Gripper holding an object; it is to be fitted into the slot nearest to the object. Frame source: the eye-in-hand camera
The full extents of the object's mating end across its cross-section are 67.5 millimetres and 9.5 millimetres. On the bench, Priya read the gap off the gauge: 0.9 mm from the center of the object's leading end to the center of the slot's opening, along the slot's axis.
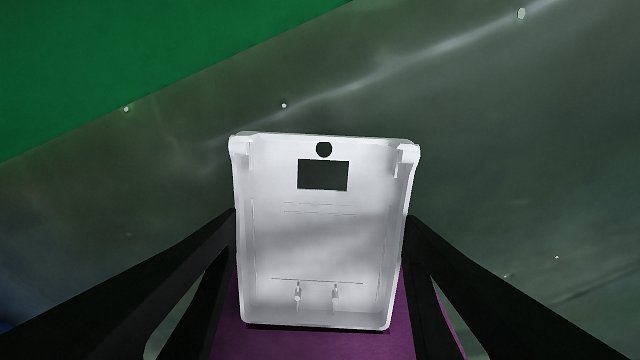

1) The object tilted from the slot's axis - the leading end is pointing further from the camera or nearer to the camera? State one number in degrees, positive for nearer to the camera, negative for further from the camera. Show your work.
If it were straight, the object would be seen about 39° from end-on
It's seen about 43° from end-on
Its back end leans 43 - 39 = 4° further from the camera, so its leading end points nearer to the camera
So: 4

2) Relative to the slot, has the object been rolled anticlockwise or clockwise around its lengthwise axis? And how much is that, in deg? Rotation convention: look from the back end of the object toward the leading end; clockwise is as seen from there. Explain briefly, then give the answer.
Across its leading end, its midline runs from [245, 315] to [385, 322]
Matched to the slot, that would run from [245, 316] to [384, 321]
So it's rolled about 1° clockwise
So: 1 deg clockwise

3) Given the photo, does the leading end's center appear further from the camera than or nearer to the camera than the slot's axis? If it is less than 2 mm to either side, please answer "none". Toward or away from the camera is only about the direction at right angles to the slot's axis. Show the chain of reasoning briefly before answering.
Leading end at [315, 319], slot at [315, 321]
Gap along the axis ≈ 0.9 mm
Pushed straight in, it lands at [315, 320]
Its miss has a component of 1.5 px further from the camera
Scale that way ≈ 1.86 px/mm
Offset = 1.5 / 1.86 = 0.8 mm
So: none

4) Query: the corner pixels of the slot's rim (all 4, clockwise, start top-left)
[245, 309], [385, 315], [390, 334], [240, 328]

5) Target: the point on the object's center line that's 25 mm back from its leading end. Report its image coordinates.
[317, 276]

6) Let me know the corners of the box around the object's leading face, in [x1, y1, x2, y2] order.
[242, 307, 387, 331]

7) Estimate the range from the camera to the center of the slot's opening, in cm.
15.0 cm

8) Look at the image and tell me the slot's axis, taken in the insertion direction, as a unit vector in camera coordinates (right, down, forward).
[-0.05, 0.90, 0.43]

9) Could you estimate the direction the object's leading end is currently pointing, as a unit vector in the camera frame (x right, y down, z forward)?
[-0.04, 0.93, 0.37]

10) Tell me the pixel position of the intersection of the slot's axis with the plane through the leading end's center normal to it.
[315, 320]

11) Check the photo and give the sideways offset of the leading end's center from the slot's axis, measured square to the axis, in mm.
0.9
